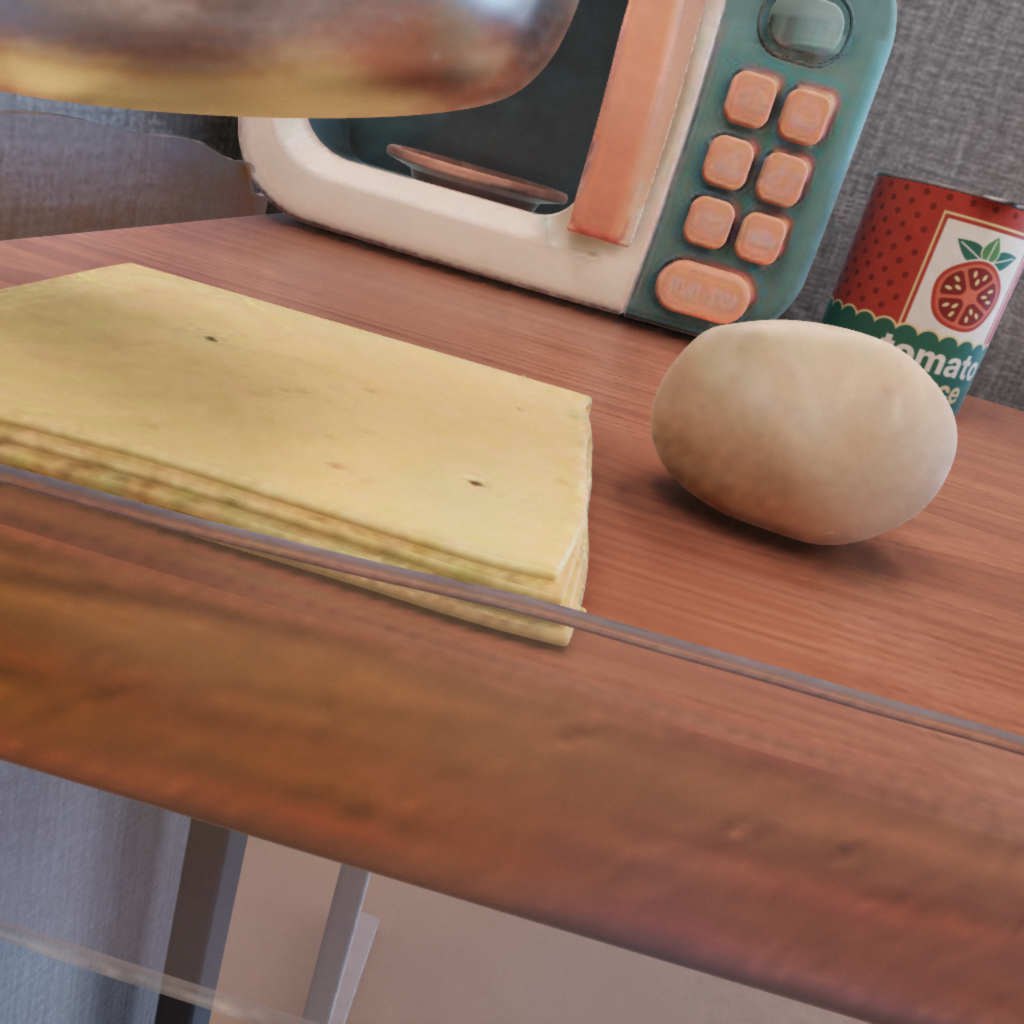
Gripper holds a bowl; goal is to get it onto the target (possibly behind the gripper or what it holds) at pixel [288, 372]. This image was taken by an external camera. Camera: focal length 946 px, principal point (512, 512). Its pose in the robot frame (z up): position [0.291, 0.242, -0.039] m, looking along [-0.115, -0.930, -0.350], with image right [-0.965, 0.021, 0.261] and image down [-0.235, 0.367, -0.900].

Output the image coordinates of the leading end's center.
(235, 73)
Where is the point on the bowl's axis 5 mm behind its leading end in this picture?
(232, 37)
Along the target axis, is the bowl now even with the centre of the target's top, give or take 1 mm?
No
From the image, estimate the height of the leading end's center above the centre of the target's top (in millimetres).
44
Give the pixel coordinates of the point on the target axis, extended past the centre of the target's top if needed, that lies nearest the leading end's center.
(338, 103)
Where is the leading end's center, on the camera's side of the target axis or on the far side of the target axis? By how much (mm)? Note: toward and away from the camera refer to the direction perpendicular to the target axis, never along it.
4 mm to the far side
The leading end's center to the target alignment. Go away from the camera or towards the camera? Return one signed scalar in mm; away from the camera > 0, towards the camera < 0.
-4
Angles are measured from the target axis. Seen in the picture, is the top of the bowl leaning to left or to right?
left
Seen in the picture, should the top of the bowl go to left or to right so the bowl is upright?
right
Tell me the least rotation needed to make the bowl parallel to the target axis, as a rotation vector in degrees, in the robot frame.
[10, -10, 0]
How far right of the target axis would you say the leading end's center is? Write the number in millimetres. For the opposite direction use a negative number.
-16
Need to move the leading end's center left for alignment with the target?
No
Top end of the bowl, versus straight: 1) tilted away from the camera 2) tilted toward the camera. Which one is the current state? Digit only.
2
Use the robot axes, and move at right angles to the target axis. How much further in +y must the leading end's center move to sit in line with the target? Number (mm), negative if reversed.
0
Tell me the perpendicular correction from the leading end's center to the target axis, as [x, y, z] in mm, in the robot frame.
[-16.1, 0.4, 0.0]
